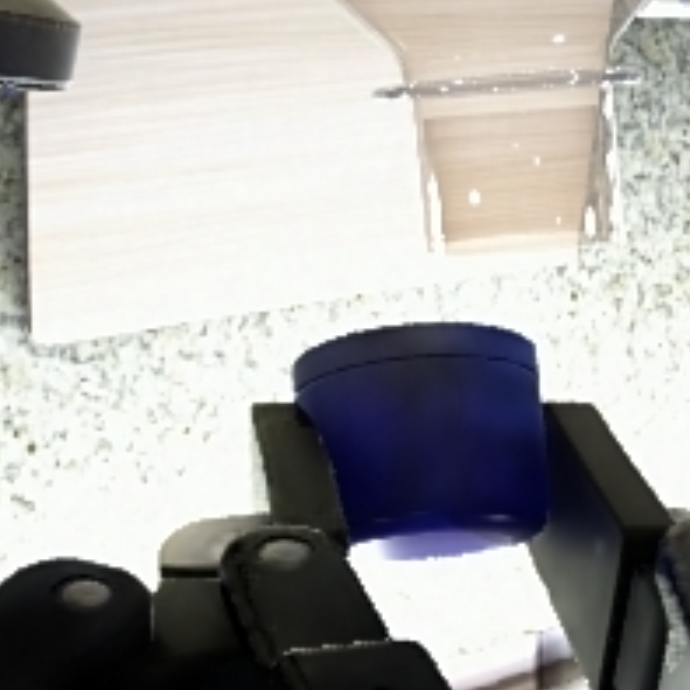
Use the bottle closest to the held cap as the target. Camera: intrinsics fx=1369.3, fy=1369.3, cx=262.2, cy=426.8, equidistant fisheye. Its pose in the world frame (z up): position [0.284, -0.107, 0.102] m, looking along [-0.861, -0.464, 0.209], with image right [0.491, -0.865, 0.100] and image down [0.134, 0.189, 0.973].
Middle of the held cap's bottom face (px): [414, 360]
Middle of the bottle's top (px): [520, 242]
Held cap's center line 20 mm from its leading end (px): [426, 519]
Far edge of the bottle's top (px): [516, 233]
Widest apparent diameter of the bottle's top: 207 px
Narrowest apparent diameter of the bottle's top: 19 px
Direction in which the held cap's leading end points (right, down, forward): [-0.05, -0.97, 0.25]
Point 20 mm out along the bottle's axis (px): [531, 402]
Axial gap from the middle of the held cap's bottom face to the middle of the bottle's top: 13.6 mm
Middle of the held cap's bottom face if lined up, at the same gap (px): [528, 351]
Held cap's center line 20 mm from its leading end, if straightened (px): [426, 514]
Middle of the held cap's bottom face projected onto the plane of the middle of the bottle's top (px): [405, 251]
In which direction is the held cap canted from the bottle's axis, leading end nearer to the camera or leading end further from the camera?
Further
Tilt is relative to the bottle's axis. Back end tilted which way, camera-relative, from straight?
Toward the camera.
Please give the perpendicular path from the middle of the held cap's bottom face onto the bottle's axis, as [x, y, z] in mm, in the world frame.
[8.6, -11.3, 0.0]
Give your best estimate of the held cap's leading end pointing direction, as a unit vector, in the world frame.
[-0.37, -0.26, -0.89]
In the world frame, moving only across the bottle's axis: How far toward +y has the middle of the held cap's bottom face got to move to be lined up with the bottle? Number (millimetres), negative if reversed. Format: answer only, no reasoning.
-11.3
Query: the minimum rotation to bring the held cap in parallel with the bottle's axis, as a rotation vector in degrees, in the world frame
[15, -22, 0]
